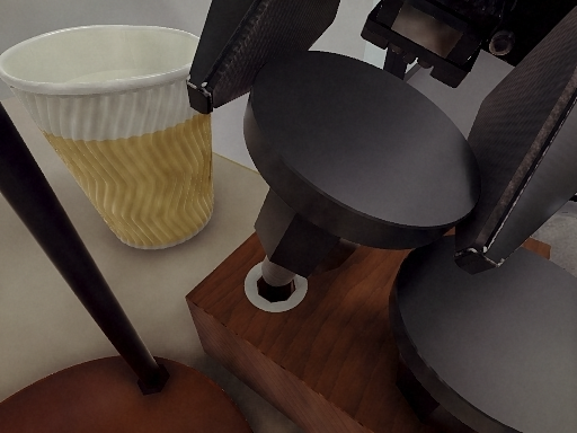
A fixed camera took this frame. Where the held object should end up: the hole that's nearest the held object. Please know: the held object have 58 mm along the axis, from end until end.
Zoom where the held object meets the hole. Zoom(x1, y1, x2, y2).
zoom(180, 170, 390, 380)
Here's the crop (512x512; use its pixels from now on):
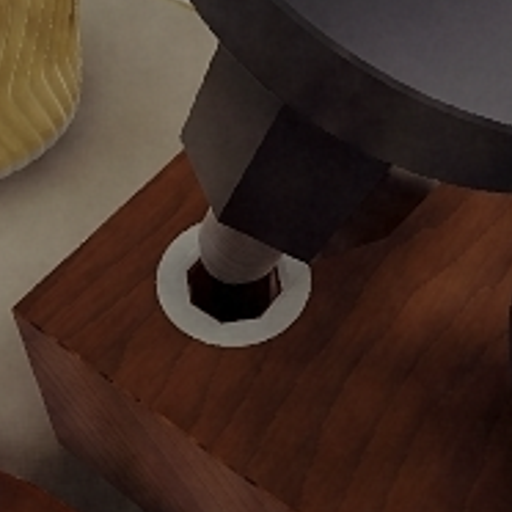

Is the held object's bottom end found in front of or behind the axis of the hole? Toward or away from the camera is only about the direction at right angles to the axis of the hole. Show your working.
Lower end at (229,256), hole at (233,276)
Gap along the axis ≈ 6.8 mm
Pushed straight in, it lands at (230,288)
Its miss has a component of 11.6 px toward the viewer
Scale that way ≈ 6.53 px/mm
Offset = 11.6 / 6.53 = 1.8 mm
Answer: In front

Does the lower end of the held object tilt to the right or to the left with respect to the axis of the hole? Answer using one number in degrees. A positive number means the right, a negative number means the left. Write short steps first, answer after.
Lower end at (229,256)
30 mm back along its center line: (318,120)
If it were straight, that would be at (228,68)
The difference has a component of 87.7 px to the right
At about 10.56 px/mm, that's 87.7 / 10.56 = 8.3 mm
Its top leans asin(8.3 / 30) = 16° that way, so its lower end points to the left
Answer: -16

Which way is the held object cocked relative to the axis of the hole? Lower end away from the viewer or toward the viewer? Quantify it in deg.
11° away

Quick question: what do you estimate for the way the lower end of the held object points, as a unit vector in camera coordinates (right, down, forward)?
[-0.31, 0.56, 0.77]
